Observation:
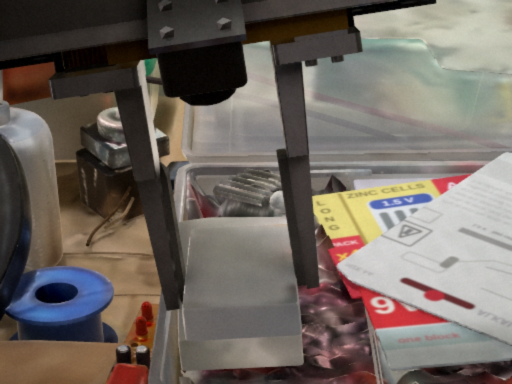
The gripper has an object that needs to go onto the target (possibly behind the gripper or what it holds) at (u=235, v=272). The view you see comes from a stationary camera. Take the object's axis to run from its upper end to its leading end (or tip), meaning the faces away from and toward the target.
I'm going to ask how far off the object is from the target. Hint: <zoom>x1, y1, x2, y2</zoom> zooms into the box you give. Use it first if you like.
<zoom>90, 74, 400, 384</zoom>
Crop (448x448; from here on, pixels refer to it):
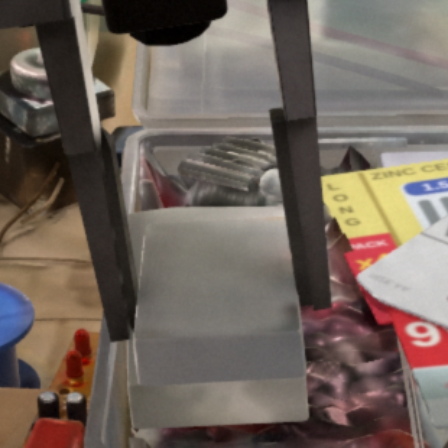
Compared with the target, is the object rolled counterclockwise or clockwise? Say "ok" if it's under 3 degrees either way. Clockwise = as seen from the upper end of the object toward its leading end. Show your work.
Across its leading end, its midline runs from (143, 319) to (299, 311)
Matched to the target, that would run from (143, 320) to (299, 311)
So it's rolled about 1° clockwise
Final answer: ok
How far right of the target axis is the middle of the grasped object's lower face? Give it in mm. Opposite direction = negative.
+2.3
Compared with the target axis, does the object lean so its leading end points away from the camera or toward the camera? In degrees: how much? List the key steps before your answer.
Leading end at (221, 315)
10 mm back along its center line: (219, 273)
If it were straight, that would be at (220, 277)
The difference has a component of 4.6 px away from the camera
At about 2.22 px/mm, that's 4.6 / 2.22 = 2.1 mm
Its upper end leans asin(2.1 / 10) = 12° that way, so its leading end points toward the camera
Final answer: toward, 12 degrees
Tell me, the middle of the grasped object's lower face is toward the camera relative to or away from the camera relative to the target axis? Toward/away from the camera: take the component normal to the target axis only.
toward
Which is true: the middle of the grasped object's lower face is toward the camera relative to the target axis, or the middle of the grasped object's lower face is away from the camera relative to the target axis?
toward
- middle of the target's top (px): (210, 286)
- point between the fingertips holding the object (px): (220, 312)
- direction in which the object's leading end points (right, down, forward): [0.05, 0.96, 0.26]
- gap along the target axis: 9.7 mm
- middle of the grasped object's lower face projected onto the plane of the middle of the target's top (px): (223, 352)
